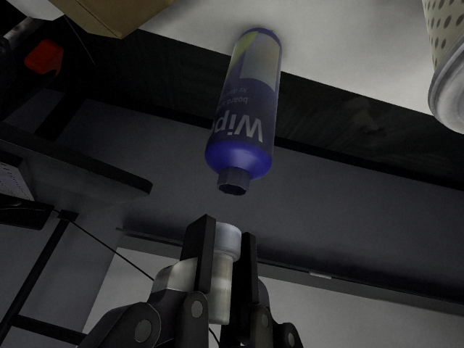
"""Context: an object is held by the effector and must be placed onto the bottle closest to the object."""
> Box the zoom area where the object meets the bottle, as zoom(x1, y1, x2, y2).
zoom(120, 130, 330, 340)
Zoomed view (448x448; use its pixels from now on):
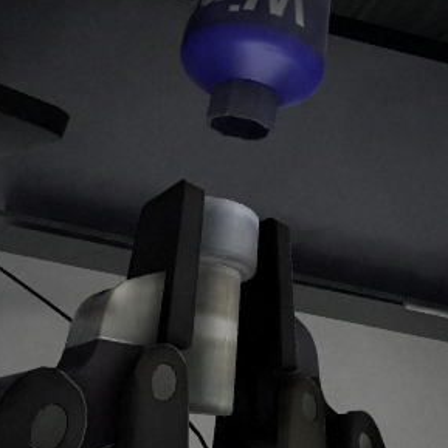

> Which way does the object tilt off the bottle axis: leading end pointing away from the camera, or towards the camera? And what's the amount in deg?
away, 16 degrees

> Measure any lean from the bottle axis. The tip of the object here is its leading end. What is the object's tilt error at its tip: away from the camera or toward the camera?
The tip is off by 16° away from the camera.
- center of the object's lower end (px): (210, 218)

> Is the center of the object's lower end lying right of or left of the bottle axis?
left
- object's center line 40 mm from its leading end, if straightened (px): (178, 376)
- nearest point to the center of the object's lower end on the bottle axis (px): (221, 219)
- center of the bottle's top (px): (238, 128)
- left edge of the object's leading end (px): (162, 212)
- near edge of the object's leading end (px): (213, 196)

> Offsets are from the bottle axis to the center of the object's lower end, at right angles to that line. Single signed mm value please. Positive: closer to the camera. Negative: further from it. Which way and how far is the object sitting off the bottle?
-2.2
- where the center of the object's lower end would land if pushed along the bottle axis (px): (229, 128)
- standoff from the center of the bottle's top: 29.1 mm
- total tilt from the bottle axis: 17 degrees
